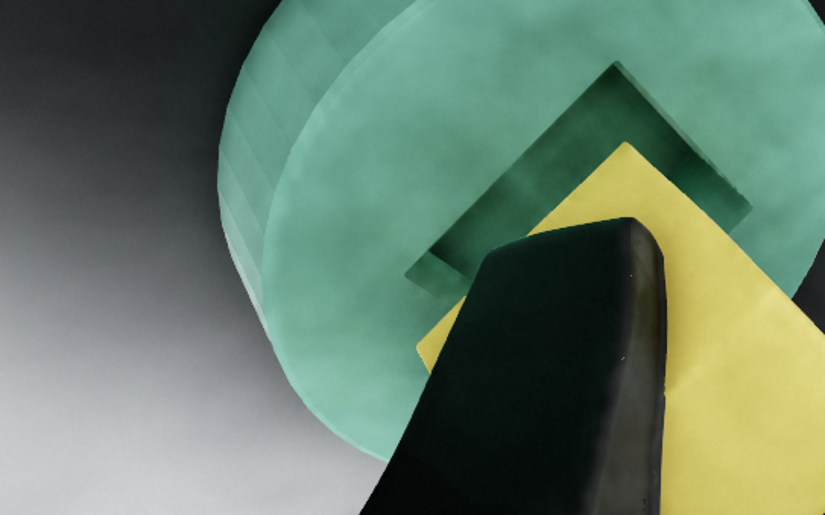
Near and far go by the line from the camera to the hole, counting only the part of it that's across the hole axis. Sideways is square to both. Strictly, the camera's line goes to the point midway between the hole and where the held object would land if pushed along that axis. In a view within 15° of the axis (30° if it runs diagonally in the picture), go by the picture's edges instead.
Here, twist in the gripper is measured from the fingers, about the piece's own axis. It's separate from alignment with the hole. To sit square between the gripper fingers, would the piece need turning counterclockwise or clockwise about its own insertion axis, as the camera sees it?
Counterclockwise
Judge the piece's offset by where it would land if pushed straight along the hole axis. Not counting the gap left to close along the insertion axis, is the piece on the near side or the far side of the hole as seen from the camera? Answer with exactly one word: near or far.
far
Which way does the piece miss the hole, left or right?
left
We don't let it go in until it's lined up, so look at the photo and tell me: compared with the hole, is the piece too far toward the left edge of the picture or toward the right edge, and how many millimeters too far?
Toward the left edge, 5.2 mm
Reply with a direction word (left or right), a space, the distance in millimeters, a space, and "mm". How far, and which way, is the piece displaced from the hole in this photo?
left 5.2 mm
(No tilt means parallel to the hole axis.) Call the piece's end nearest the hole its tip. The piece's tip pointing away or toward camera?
away
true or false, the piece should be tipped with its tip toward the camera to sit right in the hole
true
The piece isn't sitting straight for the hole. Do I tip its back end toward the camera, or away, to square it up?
Away
